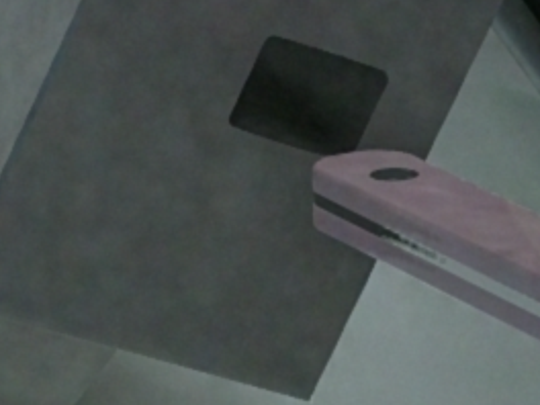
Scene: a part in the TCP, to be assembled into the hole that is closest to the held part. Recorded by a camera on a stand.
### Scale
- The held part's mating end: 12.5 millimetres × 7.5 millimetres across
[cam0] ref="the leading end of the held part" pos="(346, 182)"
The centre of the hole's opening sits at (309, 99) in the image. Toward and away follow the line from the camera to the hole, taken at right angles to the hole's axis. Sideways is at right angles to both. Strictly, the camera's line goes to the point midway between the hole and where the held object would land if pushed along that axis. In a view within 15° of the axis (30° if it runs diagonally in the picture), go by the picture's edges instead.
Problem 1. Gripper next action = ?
Swing the part's rear end 11 degrees left and 5 degrees to the far side, pivoting on its leading end. Turn it 23 degrees clockwise, as seen from its rear end. Move the part 3.3 mm right. Then push it straight in.
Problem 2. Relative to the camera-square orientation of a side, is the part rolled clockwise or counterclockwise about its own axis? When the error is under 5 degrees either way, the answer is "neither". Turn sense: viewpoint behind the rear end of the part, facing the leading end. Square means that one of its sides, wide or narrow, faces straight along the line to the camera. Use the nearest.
counterclockwise
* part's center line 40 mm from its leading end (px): (517, 267)
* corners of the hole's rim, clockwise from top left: (268, 32), (392, 72), (348, 164), (224, 125)
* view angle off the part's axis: 30 degrees
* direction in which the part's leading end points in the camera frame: [-0.48, -0.20, 0.85]
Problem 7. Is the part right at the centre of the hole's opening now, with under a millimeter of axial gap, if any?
no
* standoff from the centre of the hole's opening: 15.9 mm
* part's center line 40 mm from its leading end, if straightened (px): (486, 339)
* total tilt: 12 degrees
